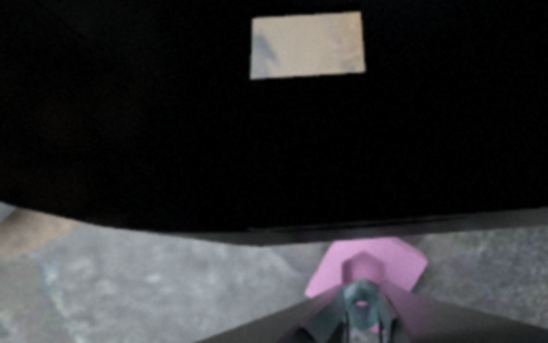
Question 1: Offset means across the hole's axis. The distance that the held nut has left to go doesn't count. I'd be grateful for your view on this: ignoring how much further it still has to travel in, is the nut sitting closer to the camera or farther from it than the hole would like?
farther

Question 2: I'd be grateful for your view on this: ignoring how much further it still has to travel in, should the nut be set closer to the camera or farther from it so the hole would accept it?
closer
